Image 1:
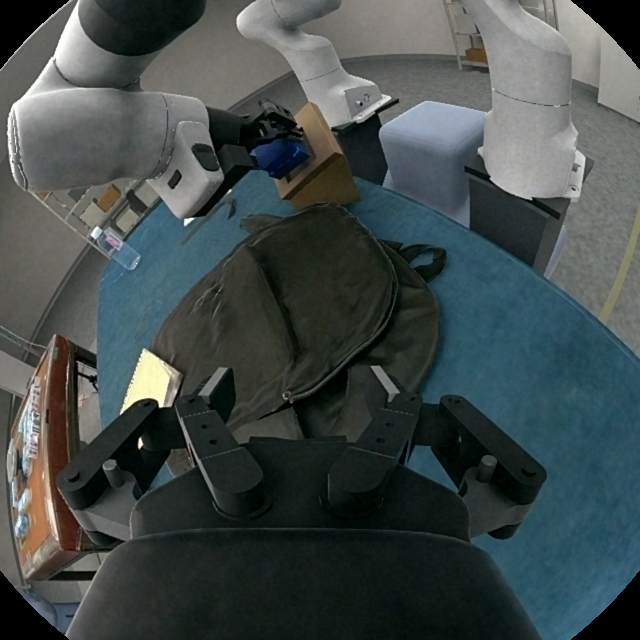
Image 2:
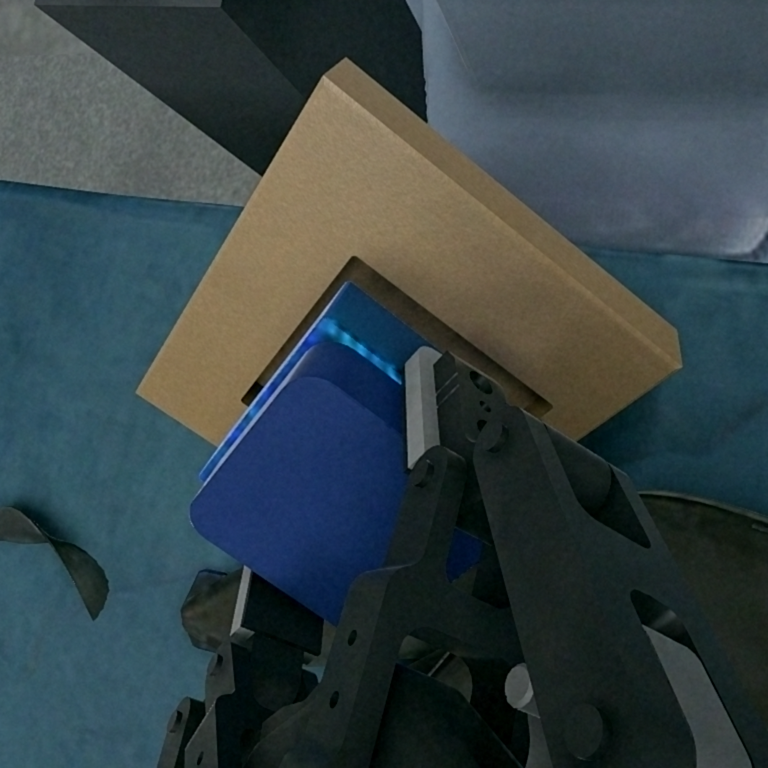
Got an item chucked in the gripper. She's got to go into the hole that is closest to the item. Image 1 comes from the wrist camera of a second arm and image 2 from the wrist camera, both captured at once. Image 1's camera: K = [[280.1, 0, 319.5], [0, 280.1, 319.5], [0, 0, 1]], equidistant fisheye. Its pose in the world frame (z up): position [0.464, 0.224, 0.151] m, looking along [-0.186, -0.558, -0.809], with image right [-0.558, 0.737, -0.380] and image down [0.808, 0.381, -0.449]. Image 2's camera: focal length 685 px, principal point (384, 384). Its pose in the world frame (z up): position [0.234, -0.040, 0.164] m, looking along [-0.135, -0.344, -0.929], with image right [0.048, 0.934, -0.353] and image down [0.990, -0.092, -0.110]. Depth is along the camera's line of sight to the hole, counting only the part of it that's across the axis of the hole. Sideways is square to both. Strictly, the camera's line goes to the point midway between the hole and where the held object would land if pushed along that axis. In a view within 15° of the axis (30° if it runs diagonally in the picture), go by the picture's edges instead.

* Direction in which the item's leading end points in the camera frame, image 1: [0.59, -0.14, 0.80]
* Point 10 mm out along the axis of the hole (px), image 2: (377, 425)
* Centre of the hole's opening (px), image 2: (385, 403)
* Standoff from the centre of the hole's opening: 0.0114 m

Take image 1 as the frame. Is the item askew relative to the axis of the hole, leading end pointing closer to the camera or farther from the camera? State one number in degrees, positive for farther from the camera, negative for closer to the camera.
4

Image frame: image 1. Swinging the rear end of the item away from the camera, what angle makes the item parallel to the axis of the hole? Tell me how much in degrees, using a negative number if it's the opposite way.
4
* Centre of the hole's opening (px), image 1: (294, 154)
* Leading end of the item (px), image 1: (289, 153)
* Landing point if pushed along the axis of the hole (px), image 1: (294, 154)
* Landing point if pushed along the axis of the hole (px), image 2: (385, 403)
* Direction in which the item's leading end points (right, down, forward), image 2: [0.20, -0.48, 0.85]
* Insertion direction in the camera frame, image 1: [0.67, -0.21, 0.71]
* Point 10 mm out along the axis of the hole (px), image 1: (289, 153)

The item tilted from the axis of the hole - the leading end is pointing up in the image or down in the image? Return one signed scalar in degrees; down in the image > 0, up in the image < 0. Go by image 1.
8

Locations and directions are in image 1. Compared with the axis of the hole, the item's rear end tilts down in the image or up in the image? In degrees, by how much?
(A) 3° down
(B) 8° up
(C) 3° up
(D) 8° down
B
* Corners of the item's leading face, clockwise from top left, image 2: (348, 277), (538, 425), (397, 549), (230, 430)

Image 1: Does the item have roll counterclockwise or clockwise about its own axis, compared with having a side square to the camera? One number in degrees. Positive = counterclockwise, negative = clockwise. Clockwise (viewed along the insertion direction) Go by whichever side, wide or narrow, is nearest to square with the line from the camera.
-33
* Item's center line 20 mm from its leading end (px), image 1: (279, 149)
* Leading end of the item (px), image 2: (375, 428)
